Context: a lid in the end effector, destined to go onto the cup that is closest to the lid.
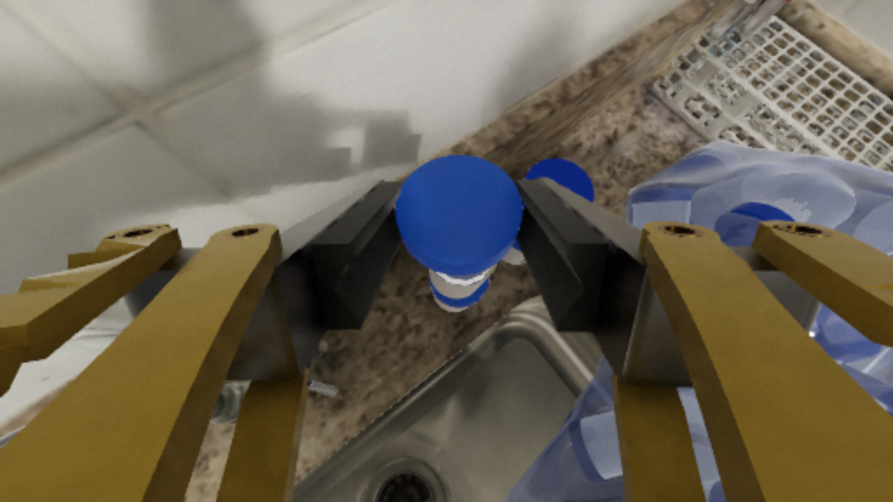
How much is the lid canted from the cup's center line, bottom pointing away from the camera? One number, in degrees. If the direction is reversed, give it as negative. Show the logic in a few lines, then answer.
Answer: If it were straight, the lid would be seen about 24° from end-on
It's seen about 29° from end-on
Its top leans 29 - 24 = 5° farther from the camera, so its bottom points closer to the camera
Final answer: -5

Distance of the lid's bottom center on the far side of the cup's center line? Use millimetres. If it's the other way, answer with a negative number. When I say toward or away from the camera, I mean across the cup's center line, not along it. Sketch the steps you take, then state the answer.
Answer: Bottom at x=458, y=219, cup at x=462, y=250
Gap along the axis ≈ 71.8 mm
Pushed straight on, it lands at x=448, y=268
Its miss has a component of 21.0 px closer to the camera
Scale that way ≈ 1.61 px/mm
Offset = 21.0 / 1.61 = 13.0 mm
Final answer: -13.0

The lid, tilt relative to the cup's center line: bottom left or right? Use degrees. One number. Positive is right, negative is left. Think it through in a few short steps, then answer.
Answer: Bottom at x=458, y=219
10 mm back along its center line: x=458, y=205
If it were straight, that would be at x=460, y=207
The difference has a component of 2.7 px left
At about 2.81 px/mm, that's 2.7 / 2.81 = 1.0 mm
Its top leans asin(1.0 / 10) = 6° that way, so its bottom points right
Final answer: +6
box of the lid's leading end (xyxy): [399, 170, 518, 275]
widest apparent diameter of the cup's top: 66 px
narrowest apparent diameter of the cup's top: 61 px
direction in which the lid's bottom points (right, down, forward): [0.03, 0.40, 0.92]
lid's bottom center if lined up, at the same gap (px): x=479, y=193
